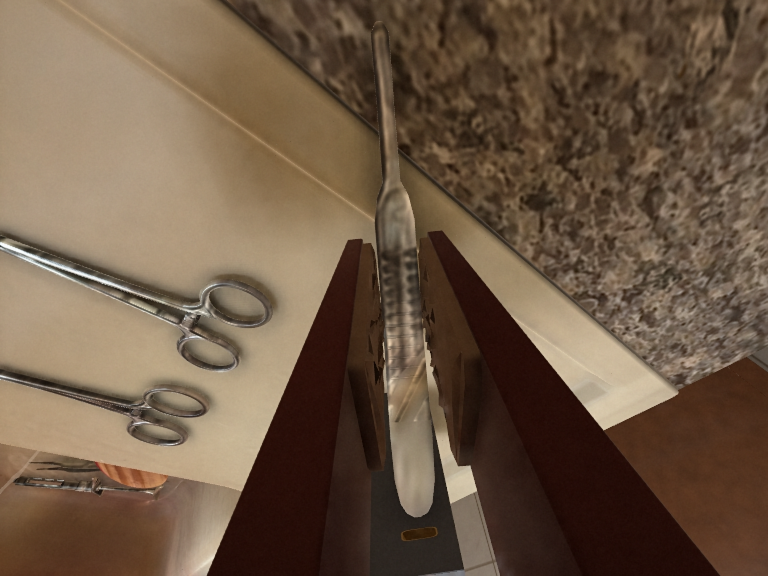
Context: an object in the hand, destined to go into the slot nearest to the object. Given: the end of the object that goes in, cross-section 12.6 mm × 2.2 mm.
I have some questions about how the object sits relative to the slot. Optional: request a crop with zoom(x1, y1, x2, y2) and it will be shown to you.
zoom(340, 376, 540, 576)
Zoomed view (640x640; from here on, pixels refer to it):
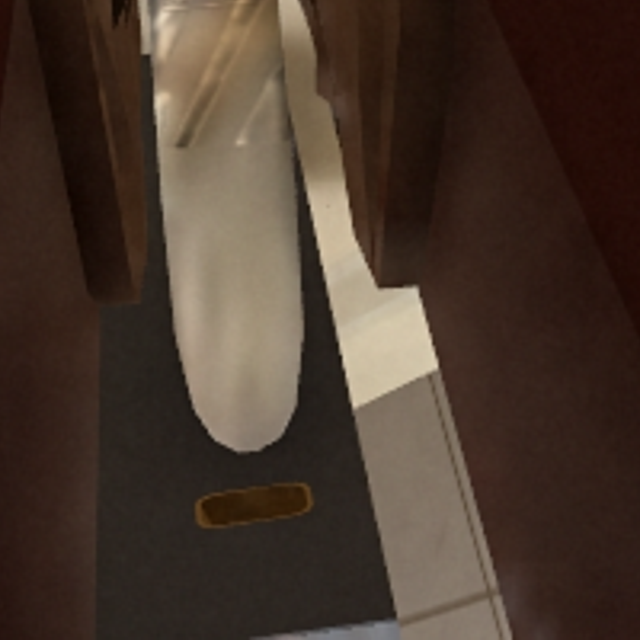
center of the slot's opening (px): [253, 504]
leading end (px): [247, 445]
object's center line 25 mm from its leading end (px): [234, 263]
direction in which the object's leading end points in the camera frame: [0.09, 0.95, 0.31]

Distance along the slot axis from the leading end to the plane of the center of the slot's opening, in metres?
Unclear from nearly end-on: about 0.023 to 0.039 m. A look from the side would settle it.
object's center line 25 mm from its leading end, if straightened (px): [208, 354]
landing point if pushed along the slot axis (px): [280, 523]
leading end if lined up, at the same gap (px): [216, 425]

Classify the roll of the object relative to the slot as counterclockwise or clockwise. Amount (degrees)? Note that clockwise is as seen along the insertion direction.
2.5° clockwise

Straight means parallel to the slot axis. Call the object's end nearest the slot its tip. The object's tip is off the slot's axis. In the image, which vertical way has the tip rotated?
Down

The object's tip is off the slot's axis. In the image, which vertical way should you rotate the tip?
Up

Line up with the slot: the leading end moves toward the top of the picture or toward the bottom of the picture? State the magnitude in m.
0.002 m up

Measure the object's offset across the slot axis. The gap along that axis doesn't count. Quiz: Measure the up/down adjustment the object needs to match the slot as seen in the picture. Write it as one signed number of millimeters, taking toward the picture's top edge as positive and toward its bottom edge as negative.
+2 mm

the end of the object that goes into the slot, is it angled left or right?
left

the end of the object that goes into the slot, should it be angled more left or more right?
right
